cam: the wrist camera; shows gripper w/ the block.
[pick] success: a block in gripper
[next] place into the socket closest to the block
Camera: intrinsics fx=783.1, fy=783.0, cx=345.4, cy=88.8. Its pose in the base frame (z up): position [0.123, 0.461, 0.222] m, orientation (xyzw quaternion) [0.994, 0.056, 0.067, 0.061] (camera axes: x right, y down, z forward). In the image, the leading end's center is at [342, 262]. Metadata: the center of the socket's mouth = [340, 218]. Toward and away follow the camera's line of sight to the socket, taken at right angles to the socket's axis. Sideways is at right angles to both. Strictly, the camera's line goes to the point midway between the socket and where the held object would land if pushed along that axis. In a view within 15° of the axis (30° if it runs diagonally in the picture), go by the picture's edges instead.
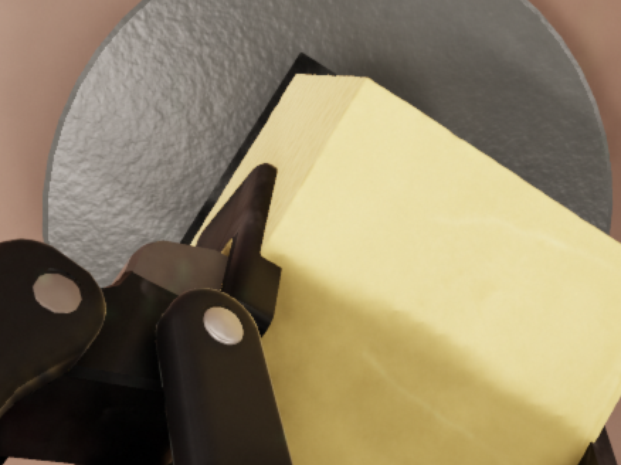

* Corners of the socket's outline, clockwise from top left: [300, 51], [504, 180], [377, 374], [169, 258]
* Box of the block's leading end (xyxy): [144, 72, 518, 445]
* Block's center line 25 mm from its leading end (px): [372, 294]
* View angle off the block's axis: 19°
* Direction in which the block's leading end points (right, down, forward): [-0.24, -0.02, 0.97]
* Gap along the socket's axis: 31 mm
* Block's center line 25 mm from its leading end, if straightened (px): [358, 308]
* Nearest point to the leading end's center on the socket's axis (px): [357, 259]
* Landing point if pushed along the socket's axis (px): [327, 221]
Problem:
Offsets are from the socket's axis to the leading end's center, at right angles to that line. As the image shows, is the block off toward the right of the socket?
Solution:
No
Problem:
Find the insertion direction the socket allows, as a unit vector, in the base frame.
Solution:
[0.00, 0.00, -1.00]
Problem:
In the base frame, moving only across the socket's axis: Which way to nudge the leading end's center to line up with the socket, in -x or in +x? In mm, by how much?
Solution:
3 mm +x
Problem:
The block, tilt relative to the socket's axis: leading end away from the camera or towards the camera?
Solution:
Away
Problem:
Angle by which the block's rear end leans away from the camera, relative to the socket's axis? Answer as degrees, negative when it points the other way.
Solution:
-3
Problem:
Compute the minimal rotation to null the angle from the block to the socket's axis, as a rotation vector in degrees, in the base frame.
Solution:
[7, -6, 0]
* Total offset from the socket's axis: 3 mm
